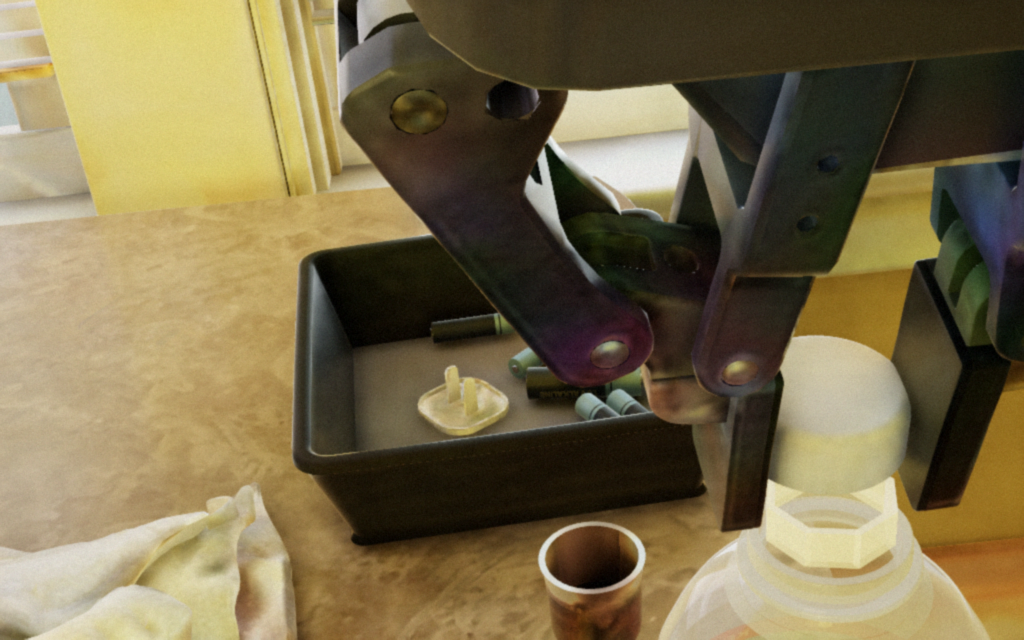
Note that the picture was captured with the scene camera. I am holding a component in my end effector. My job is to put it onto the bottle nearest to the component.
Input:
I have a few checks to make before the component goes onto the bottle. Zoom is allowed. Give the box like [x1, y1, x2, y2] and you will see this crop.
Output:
[690, 300, 960, 570]
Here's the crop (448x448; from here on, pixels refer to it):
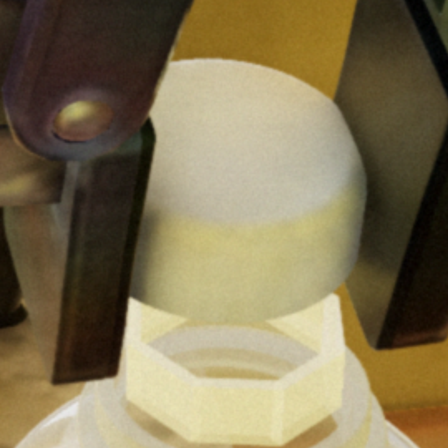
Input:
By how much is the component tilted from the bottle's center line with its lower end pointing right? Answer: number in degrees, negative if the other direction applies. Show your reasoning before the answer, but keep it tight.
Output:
Lower end at (213, 223)
10 mm back along its center line: (223, 146)
If it were straight, that would be at (216, 139)
The difference has a component of 7.2 px right
At about 10.66 px/mm, that's 7.2 / 10.66 = 0.7 mm
Its top leans asin(0.7 / 10) = 4° that way, so its lower end points left
Answer: -4
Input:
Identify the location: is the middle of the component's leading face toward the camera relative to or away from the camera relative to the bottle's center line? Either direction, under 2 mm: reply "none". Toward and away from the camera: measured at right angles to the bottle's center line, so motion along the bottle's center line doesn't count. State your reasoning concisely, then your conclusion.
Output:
Lower end at (213, 223), bottle at (233, 320)
Gap along the axis ≈ 13.0 mm
Pushed straight on, it lands at (209, 327)
Its miss has a component of 8.8 px toward the camera
Scale that way ≈ 6.13 px/mm
Offset = 8.8 / 6.13 = 1.4 mm
Answer: none
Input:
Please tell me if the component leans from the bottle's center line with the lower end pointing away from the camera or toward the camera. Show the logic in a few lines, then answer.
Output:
Lower end at (213, 223)
10 mm back along its center line: (223, 146)
If it were straight, that would be at (216, 139)
The difference has a component of 6.3 px toward the camera
At about 5.8 px/mm, that's 6.3 / 5.8 = 1.1 mm
Its top leans asin(1.1 / 10) = 6° that way, so its lower end points away from the camera
Answer: away
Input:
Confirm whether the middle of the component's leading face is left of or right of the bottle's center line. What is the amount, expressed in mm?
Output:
2.3 mm left
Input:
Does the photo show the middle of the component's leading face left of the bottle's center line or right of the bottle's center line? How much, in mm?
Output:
2.3 mm left
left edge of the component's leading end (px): (69, 208)
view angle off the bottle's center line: 52°
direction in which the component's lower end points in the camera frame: [0.04, 0.79, 0.61]
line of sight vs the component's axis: 48°
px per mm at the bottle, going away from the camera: 6.1
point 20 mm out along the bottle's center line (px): (240, 158)
